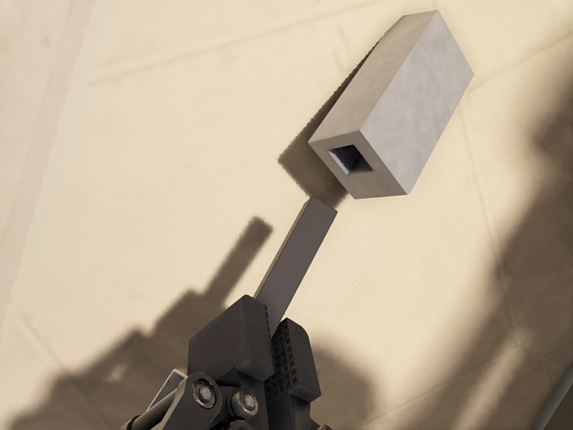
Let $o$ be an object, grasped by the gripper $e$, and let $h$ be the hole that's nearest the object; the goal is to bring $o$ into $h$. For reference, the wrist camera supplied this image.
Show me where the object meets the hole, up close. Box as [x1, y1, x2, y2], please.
[200, 80, 410, 290]
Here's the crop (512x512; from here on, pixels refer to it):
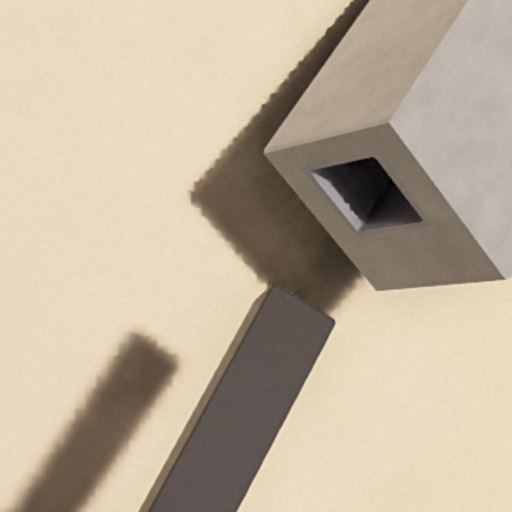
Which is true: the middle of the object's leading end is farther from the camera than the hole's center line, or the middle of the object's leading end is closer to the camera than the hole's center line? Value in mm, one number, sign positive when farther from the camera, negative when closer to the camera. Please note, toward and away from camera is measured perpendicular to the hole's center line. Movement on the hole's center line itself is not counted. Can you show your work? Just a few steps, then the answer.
Leading end at [295, 308], hole at [365, 195]
Gap along the axis ≈ 16.8 mm
Pushed straight in, it lands at [367, 195]
Its miss has a component of 1.1 px closer to the camera
Scale that way ≈ 5.16 px/mm
Offset = 1.1 / 5.16 = 0.2 mm
So: -0.2
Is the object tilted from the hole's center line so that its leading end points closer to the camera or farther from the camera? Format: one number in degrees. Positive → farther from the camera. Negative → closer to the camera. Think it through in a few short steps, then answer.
If it were straight, the object would be seen about 62° from end-on
It's seen about 73° from end-on
Its back end leans 73 - 62 = 11° farther from the camera, so its leading end points closer to the camera
So: -11
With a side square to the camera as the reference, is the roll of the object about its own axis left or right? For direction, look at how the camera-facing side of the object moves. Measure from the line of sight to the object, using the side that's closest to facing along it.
Right
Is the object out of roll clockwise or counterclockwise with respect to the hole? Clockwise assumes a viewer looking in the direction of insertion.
Counterclockwise
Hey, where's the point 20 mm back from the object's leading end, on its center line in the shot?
[203, 474]
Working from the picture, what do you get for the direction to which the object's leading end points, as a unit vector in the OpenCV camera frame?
[0.49, -0.84, 0.24]
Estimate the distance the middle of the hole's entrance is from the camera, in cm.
12.9 cm
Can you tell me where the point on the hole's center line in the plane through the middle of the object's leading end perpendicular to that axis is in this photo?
[293, 308]
